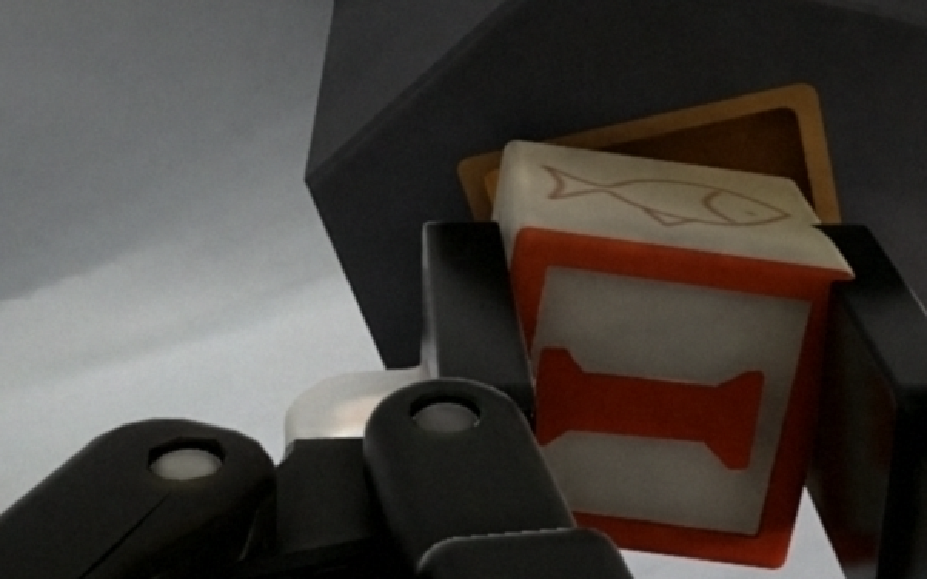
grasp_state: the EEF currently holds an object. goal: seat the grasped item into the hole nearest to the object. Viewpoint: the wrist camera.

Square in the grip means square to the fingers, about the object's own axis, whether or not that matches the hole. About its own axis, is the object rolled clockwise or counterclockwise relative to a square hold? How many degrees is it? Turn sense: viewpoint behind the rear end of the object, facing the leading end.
7° clockwise

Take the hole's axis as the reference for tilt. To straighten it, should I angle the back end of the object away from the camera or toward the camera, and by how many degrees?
Away from the camera, 20 degrees

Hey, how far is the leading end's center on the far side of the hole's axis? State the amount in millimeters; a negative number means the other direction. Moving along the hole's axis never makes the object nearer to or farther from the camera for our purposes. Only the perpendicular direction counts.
-3.8

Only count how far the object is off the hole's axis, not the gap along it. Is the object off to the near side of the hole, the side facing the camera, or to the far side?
near

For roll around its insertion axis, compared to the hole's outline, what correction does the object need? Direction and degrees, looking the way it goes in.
Counterclockwise 25°

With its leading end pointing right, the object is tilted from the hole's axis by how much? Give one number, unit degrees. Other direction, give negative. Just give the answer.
-5

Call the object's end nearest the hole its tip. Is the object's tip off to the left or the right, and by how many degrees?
The left, 5°

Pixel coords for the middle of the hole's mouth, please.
[667, 259]

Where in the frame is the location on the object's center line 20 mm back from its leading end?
[643, 360]

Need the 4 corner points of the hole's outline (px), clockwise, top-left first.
[478, 174], [794, 104], [844, 340], [556, 395]

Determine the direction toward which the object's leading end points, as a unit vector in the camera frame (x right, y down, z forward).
[0.01, -0.33, 0.94]

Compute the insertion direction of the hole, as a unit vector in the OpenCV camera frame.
[0.05, -0.64, 0.76]

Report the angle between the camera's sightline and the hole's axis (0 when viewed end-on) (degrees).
39

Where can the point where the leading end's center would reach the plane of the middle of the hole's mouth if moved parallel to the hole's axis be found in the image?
[620, 236]

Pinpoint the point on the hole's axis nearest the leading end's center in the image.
[672, 316]

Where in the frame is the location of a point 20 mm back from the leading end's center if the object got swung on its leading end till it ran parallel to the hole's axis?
[631, 424]
